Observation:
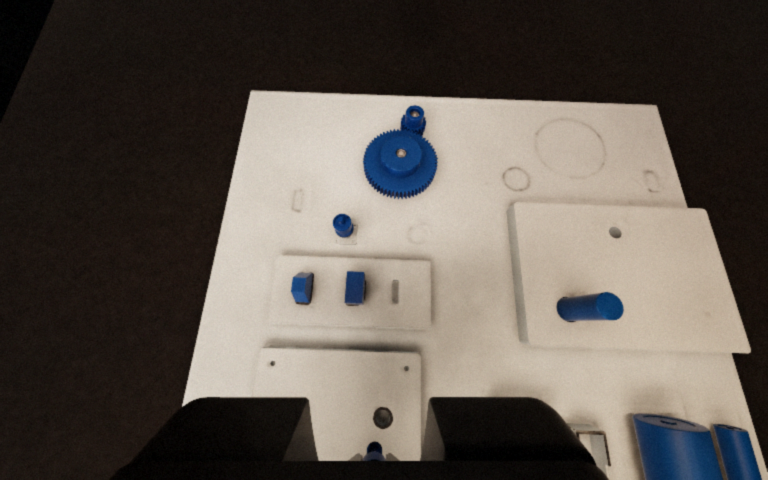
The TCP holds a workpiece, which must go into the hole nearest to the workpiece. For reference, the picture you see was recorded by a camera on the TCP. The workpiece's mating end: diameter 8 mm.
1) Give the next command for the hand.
Move the workpiece 4.5 mm right and 5.8 mm closer to the camera. Then push it straight in.
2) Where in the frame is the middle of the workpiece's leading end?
(374, 449)
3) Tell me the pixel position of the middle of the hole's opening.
(383, 417)
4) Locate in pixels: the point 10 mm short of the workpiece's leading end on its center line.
(374, 459)
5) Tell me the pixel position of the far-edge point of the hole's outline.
(382, 426)
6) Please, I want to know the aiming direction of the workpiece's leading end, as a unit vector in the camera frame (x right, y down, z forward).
[-0.02, 0.27, 0.96]
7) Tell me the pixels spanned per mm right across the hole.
1.6
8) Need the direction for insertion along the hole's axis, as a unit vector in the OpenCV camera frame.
[-0.01, 0.29, 0.96]
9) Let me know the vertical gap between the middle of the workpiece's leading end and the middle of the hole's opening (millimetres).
31.6 mm
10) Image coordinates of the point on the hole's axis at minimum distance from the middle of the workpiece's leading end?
(383, 437)
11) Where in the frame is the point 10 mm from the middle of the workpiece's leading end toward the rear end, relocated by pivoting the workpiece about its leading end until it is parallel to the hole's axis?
(374, 458)
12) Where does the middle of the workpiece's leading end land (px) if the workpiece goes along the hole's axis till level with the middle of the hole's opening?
(375, 428)
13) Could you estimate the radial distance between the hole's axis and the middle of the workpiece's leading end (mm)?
7.3 mm
